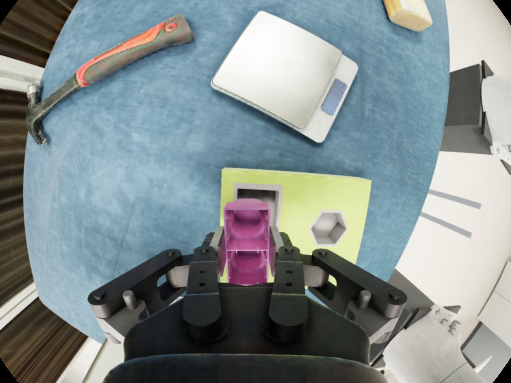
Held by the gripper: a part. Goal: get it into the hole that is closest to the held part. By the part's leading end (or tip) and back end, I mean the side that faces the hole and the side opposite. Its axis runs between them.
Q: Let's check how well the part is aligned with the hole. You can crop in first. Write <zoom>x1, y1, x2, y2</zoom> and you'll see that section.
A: <zoom>180, 140, 330, 290</zoom>
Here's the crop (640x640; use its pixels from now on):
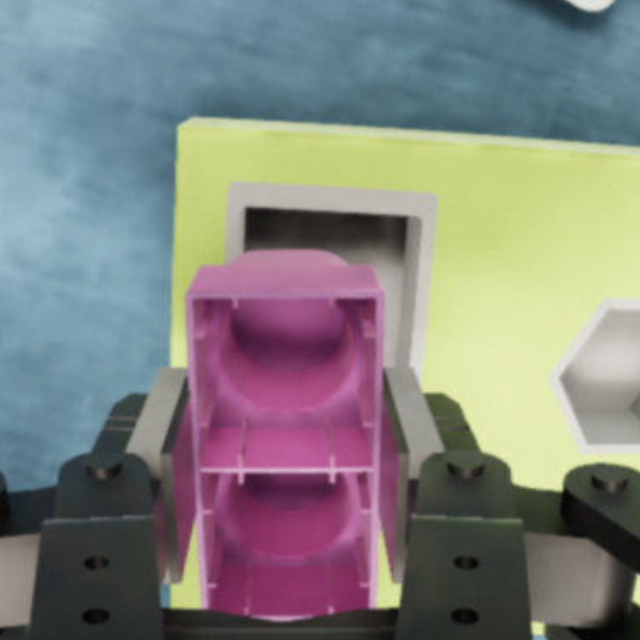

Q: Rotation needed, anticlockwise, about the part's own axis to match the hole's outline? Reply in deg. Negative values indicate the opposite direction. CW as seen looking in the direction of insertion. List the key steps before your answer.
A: Across its leading end, its midline runs from [221, 390] to [356, 389]
Matched to the hole, that would run from [221, 386] to [356, 393]
So it's rolled about 4° anticlockwise
=> -4

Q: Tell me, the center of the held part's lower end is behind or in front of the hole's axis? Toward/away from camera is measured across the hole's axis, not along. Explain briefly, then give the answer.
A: Leading end at [288, 390], hole at [321, 369]
Gap along the axis ≈ 7.0 mm
Pushed straight in, it lands at [288, 378]
Its miss has a component of 8.0 px away from the viewer
Scale that way ≈ 4.4 px/mm
Offset = 8.0 / 4.4 = 1.8 mm
=> behind

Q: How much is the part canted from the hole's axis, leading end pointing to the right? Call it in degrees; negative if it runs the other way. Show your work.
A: Leading end at [288, 390]
30 mm back along its center line: [287, 451]
If it were straight, that would be at [287, 452]
The difference has a component of 0.2 px to the left
At about 5.76 px/mm, that's 0.2 / 5.76 = 0.0 mm
Its back end leans asin(0.0 / 30) = 0° that way
=> 0
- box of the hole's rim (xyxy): [229, 206, 422, 512]
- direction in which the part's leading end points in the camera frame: [-0.03, -0.17, 0.98]
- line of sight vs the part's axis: 21°
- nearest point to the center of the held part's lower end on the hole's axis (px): [322, 381]
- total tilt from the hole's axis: 0°
